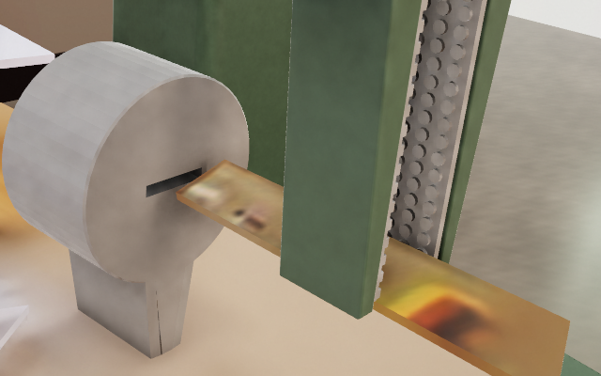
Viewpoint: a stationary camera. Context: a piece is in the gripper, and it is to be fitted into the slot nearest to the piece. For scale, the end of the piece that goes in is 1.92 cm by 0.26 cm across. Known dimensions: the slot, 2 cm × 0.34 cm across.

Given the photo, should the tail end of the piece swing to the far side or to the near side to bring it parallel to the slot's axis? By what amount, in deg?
far side, 1°
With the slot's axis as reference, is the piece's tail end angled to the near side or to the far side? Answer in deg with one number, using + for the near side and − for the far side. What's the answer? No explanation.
1
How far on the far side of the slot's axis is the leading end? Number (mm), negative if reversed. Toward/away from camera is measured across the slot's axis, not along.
2.6
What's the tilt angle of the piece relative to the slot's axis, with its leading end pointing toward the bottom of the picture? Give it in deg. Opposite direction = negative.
-1
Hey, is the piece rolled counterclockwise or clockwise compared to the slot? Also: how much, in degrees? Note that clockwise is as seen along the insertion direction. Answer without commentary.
counterclockwise, 14°
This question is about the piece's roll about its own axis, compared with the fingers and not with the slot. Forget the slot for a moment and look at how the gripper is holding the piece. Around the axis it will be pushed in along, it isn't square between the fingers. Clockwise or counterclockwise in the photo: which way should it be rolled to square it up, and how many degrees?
clockwise, 13 degrees
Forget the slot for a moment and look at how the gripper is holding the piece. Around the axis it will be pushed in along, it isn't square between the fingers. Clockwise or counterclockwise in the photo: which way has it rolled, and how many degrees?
counterclockwise, 13 degrees
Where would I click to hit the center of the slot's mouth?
(174, 182)
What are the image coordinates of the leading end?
(200, 178)
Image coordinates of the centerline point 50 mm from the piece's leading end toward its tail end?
(343, 251)
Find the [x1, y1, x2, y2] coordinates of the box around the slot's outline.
[145, 167, 201, 197]
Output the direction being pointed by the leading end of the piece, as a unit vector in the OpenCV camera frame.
[-0.74, -0.35, 0.57]
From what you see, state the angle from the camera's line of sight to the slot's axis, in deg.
49°
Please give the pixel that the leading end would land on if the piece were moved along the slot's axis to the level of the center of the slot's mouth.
(186, 172)
